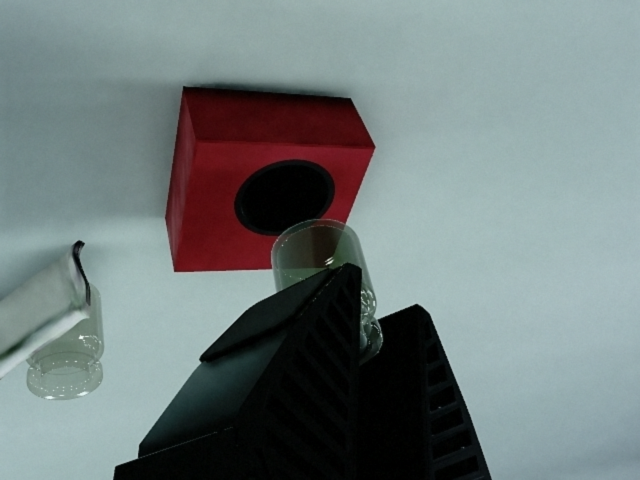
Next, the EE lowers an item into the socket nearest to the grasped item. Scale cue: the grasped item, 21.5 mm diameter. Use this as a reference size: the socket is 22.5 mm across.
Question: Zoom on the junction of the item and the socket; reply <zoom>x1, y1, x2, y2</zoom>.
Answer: <zoom>220, 130, 410, 320</zoom>
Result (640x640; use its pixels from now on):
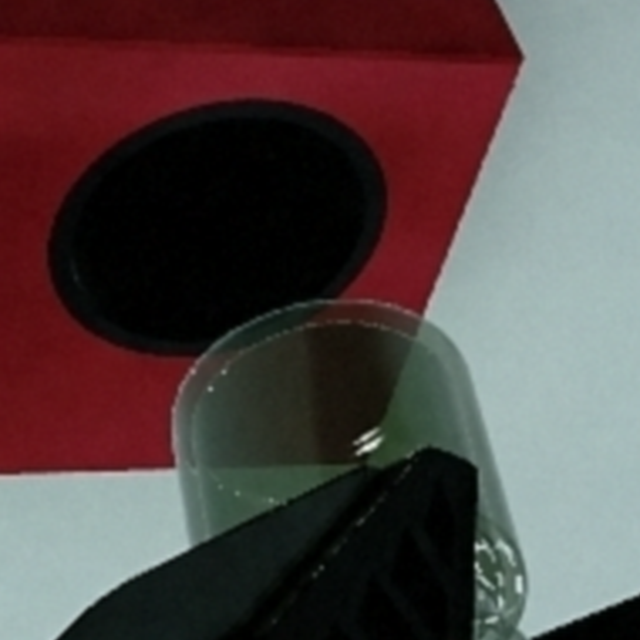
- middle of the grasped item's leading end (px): (321, 405)
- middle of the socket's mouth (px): (220, 234)
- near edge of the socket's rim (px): (182, 129)
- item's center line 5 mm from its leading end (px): (332, 457)
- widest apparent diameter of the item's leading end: 304 px
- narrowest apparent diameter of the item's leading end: 207 px
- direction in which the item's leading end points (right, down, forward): [-0.16, -0.70, 0.69]
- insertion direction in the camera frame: [-0.27, -0.71, 0.65]
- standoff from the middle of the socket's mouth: 16 mm
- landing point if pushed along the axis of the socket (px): (265, 249)

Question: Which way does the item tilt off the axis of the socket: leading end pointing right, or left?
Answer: right

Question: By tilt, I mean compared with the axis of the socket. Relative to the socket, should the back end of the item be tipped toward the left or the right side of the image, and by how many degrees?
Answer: Toward the right side, 6 degrees

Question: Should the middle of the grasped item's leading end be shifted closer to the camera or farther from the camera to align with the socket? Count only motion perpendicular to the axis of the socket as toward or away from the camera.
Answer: closer

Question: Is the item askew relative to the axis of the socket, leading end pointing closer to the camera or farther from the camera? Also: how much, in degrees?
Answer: farther, 4°

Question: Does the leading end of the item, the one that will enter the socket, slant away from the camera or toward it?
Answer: away
